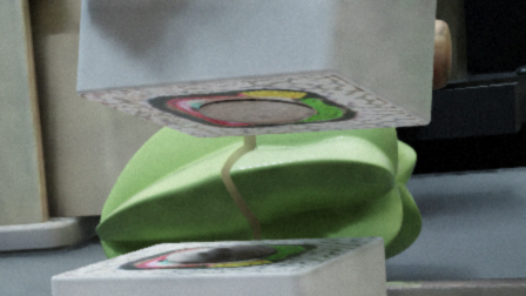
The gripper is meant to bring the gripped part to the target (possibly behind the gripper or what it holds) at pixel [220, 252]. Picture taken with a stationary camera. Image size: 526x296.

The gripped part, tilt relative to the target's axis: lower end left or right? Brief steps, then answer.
Lower end at (256, 113)
10 mm back along its center line: (259, 42)
If it were straight, that would be at (251, 40)
The difference has a component of 8.6 px right
At about 7.38 px/mm, that's 8.6 / 7.38 = 1.2 mm
Its upper end leans asin(1.2 / 10) = 7° that way, so its lower end points left
Final answer: Left

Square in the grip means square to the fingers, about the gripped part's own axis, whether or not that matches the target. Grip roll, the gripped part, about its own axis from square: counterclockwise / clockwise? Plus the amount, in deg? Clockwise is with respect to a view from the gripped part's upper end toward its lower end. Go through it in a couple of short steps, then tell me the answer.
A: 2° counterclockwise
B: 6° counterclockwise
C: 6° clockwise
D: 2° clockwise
Across its lower end, its midline runs from (138, 121) to (388, 105)
Square in the fingers, that would run from (145, 124) to (381, 102)
So it's rolled about 6° counterclockwise
Final answer: B

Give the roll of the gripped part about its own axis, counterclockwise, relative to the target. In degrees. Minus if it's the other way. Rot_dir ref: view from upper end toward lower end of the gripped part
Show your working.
Across its lower end, its midline runs from (138, 121) to (388, 105)
Matched to the target, that would run from (134, 120) to (390, 106)
So it's rolled about 3° clockwise
Final answer: -3

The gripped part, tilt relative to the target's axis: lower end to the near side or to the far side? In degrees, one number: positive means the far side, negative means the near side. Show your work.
If it were straight, the gripped part would be seen about 89° from end-on
It's seen about 101° from end-on
Its upper end leans 101 - 89 = 12° to the far side, so its lower end points to the near side
Final answer: -12

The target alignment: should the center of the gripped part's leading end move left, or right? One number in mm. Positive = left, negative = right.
+6.2

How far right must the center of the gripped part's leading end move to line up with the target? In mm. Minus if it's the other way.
-6.2

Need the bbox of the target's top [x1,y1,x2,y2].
[43, 232, 388, 274]

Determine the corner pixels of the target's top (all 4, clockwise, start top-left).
(43, 274), (158, 240), (388, 232), (301, 268)

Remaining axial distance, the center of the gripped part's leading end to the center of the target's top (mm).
19.2 mm

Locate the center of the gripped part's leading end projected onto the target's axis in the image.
(211, 117)

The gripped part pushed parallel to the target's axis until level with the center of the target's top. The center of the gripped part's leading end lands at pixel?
(264, 251)
